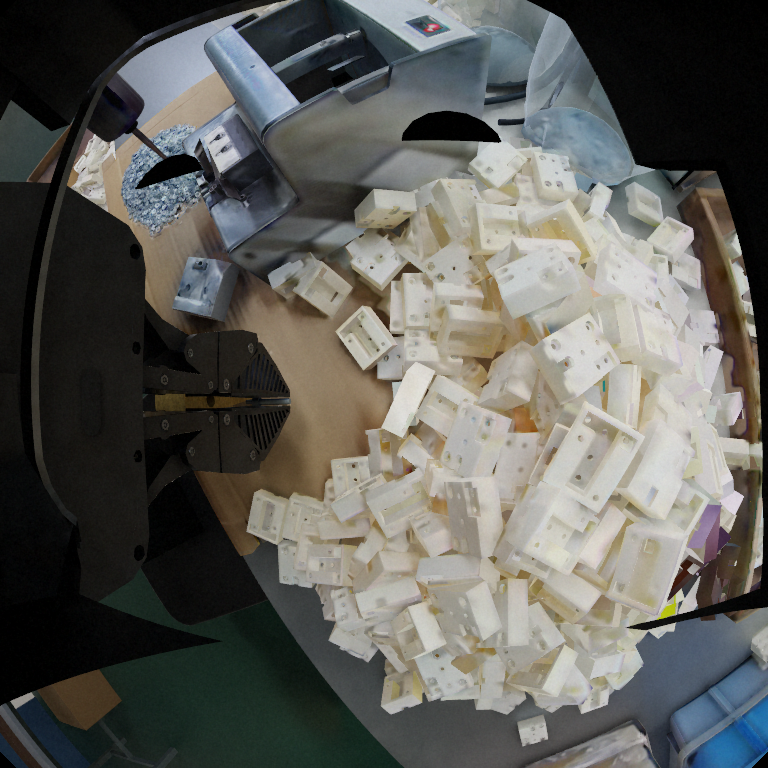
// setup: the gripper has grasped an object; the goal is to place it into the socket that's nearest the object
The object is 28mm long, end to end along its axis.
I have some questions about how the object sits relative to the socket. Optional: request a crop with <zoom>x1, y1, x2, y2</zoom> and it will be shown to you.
<zoom>190, 320, 310, 440</zoom>
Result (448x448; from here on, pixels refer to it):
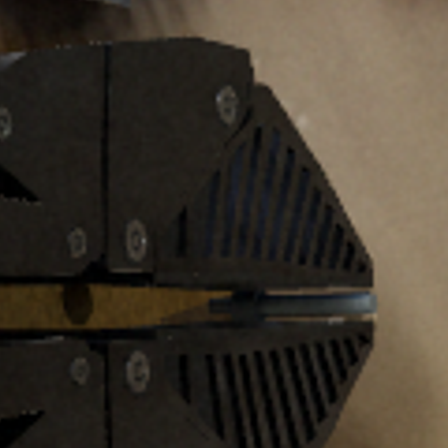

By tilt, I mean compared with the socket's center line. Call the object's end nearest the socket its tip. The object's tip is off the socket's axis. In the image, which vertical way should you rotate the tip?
Down

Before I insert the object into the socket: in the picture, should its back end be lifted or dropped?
Lifted

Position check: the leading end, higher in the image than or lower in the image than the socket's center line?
lower

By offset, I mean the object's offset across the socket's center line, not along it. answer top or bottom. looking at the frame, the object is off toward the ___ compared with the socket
bottom

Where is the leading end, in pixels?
(211,305)

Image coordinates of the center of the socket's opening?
(77,299)

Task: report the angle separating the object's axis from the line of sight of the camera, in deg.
61°

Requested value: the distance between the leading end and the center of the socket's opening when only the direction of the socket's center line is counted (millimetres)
25.1 mm

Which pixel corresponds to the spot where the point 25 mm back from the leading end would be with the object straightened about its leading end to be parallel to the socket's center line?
(353,287)

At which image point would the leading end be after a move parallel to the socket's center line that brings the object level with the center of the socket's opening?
(84,322)

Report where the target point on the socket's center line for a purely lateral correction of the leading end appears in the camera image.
(204,282)
